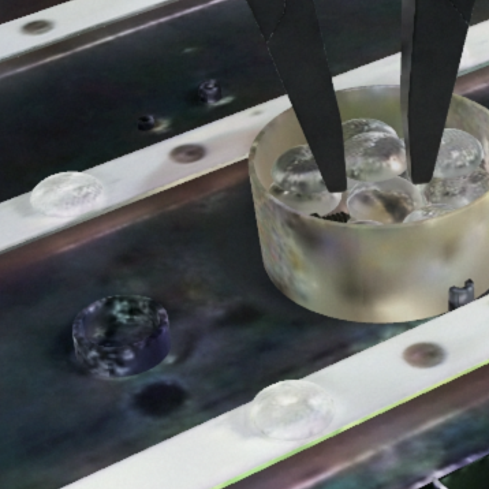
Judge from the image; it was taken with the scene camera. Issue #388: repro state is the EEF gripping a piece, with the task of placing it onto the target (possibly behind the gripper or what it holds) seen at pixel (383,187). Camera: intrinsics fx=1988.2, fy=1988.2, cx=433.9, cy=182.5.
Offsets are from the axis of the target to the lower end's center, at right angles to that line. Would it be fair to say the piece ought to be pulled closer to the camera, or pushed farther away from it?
pulled

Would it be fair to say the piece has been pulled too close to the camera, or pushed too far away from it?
pushed

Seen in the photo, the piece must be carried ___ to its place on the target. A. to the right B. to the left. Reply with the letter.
A
